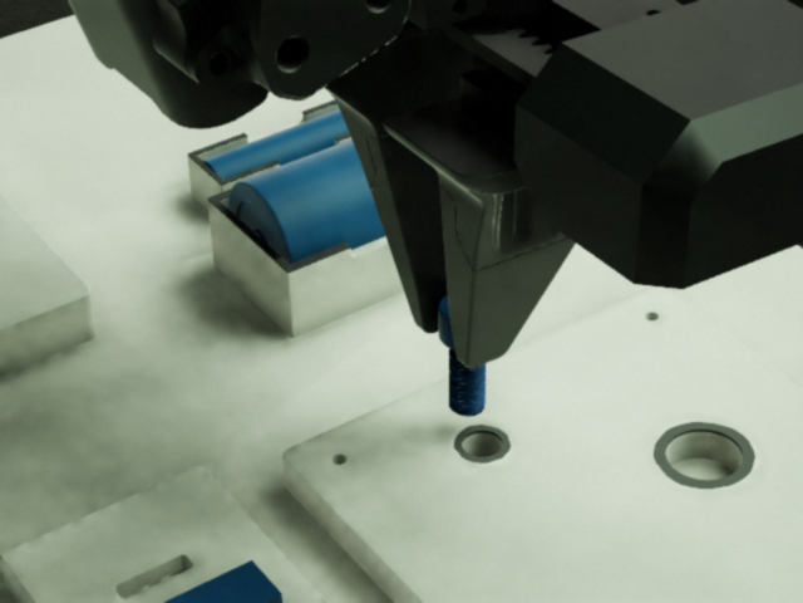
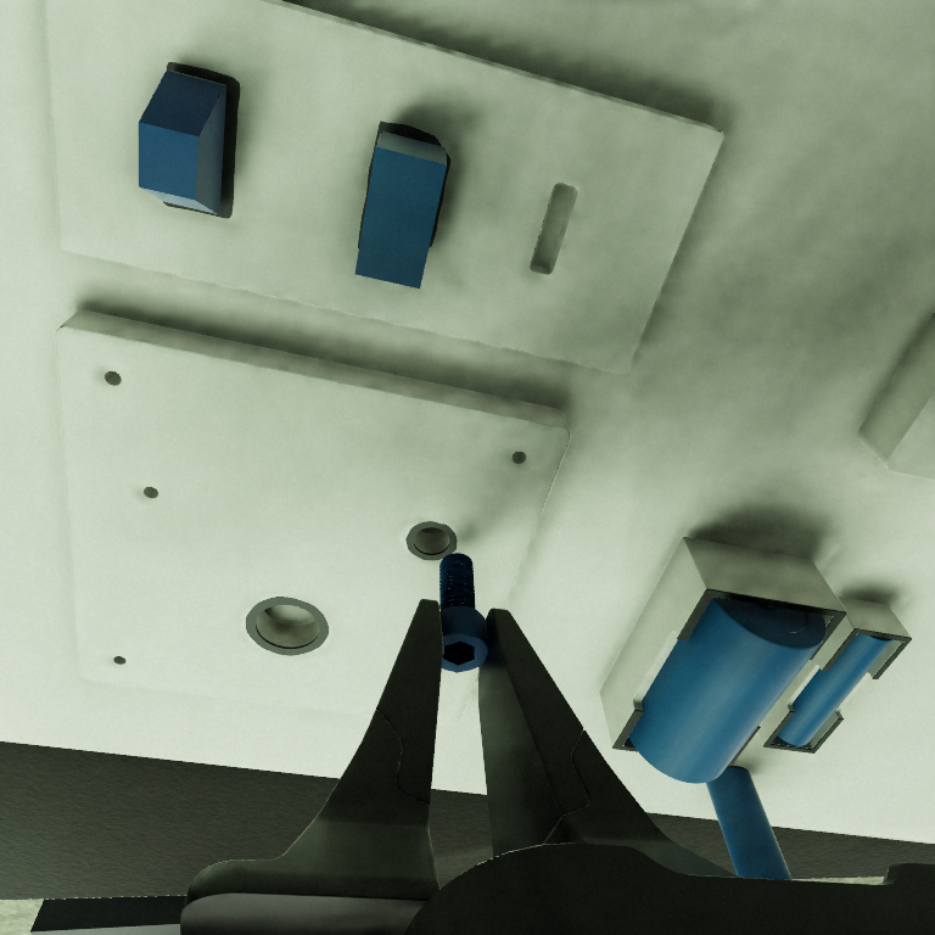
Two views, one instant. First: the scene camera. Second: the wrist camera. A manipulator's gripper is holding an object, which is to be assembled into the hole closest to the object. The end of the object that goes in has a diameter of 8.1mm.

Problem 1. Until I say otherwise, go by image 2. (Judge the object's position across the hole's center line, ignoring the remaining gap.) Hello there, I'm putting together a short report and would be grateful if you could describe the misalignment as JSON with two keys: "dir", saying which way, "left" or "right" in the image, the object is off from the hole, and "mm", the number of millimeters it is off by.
{"dir": "right", "mm": 6.0}
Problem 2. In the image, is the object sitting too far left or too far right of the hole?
Right
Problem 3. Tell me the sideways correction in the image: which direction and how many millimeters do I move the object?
Left, 6.0 mm
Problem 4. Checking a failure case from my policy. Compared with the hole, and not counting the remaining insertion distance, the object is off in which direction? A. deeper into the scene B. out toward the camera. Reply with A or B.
A
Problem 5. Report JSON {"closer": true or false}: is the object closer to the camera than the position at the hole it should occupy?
{"closer": false}
